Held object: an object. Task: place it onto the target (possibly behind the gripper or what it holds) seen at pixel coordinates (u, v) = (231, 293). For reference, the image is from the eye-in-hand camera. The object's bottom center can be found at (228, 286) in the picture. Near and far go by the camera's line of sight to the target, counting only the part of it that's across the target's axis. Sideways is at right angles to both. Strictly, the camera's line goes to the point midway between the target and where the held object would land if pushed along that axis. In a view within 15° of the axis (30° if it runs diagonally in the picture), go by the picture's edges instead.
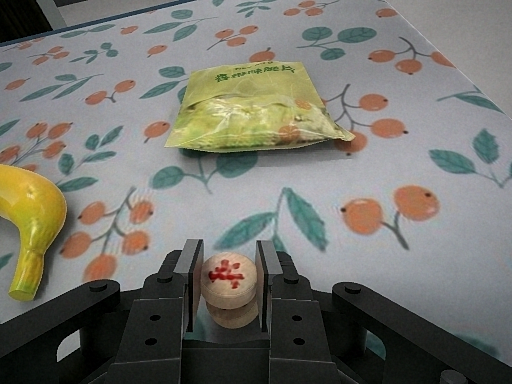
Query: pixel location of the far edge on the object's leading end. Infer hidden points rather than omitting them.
(218, 266)
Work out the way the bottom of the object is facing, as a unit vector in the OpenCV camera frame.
[-0.06, 0.81, 0.58]
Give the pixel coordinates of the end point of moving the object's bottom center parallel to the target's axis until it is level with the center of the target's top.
(232, 293)
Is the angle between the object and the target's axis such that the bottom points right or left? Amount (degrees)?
17 degrees left
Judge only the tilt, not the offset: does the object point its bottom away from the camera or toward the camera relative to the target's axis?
Toward
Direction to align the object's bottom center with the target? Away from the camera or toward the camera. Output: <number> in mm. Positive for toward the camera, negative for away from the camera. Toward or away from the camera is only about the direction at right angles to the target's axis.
-0.3
